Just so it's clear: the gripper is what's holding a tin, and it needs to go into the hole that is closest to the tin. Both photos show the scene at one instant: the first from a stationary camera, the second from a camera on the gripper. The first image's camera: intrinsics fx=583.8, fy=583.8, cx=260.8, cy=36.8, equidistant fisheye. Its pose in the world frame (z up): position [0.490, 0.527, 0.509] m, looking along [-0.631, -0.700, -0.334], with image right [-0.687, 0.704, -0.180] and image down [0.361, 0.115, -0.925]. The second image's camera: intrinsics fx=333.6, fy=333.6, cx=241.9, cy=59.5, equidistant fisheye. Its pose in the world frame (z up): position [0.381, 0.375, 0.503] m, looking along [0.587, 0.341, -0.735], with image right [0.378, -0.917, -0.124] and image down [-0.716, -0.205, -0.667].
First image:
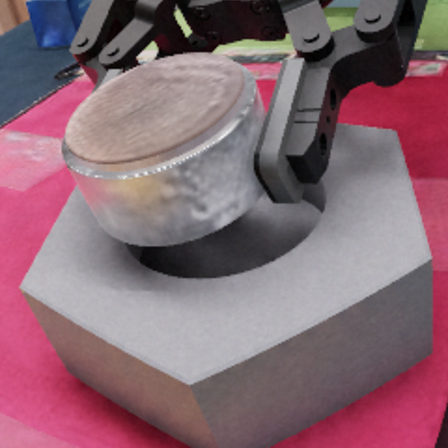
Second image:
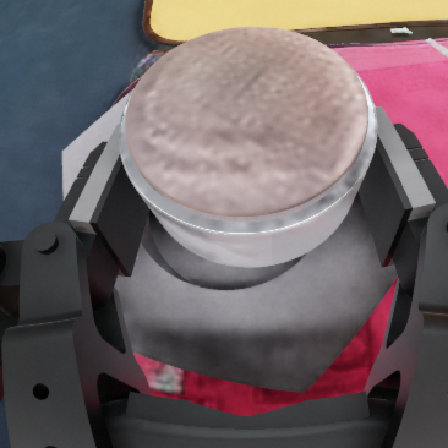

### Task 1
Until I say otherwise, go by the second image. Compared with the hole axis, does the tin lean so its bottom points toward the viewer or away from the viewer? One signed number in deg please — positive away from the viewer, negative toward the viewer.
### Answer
-6
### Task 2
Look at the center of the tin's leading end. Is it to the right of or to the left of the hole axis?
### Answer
Right
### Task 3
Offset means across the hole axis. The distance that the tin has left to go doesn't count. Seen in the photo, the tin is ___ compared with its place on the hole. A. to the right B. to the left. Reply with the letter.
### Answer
A
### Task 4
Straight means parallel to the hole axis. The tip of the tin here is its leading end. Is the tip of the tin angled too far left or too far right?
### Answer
Too far left
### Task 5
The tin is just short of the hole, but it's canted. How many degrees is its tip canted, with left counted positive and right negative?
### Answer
+5°
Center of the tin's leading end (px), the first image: (184, 177)
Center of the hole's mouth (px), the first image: (222, 207)
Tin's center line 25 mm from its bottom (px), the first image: (154, 109)
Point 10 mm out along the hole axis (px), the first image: (215, 180)
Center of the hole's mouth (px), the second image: (225, 188)
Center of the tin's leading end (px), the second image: (251, 165)
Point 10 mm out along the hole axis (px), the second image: (219, 175)
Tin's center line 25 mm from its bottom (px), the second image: (245, 106)
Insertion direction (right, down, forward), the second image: [0.12, 0.67, 0.73]
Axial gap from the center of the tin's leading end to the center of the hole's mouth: 0.012 m
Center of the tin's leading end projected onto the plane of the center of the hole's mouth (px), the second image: (255, 180)
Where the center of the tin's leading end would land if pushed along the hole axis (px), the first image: (193, 208)
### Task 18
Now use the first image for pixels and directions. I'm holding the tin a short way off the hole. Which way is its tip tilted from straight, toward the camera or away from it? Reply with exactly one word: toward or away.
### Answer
away
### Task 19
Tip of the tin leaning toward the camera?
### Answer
No
